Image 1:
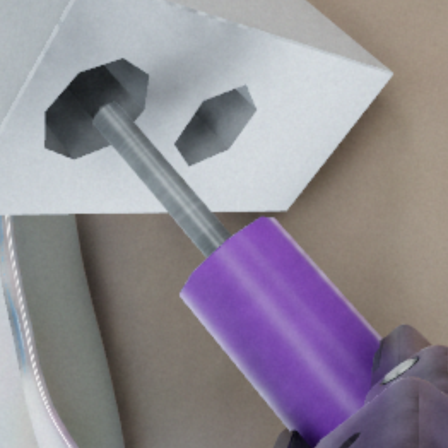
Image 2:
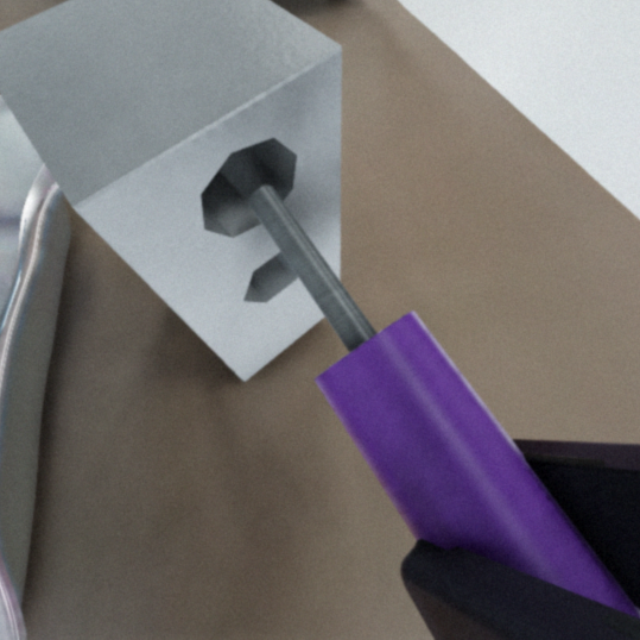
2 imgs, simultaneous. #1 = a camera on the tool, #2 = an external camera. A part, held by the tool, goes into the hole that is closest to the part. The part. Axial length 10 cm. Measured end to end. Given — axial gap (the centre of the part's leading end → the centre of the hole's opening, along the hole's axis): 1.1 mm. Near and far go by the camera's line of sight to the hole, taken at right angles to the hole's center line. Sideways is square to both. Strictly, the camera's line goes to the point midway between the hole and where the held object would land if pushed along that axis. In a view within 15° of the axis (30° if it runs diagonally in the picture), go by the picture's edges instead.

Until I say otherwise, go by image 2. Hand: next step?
Tilt the part's rear end 9 deg right and 9 deg closer to the camera, pivoting on its leading end. Then guide it straight in.
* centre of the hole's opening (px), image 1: (97, 110)
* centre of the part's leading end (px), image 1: (103, 110)
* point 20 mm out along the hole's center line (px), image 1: (156, 180)
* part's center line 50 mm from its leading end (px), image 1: (279, 317)
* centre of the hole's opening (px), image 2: (251, 191)
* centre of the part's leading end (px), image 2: (258, 192)
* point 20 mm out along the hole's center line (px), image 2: (315, 255)
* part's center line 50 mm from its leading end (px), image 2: (413, 414)
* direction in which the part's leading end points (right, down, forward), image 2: [-0.55, -0.79, 0.27]
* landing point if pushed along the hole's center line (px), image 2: (255, 189)
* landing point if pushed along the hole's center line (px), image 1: (100, 107)
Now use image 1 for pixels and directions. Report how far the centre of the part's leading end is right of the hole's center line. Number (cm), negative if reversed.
0.08
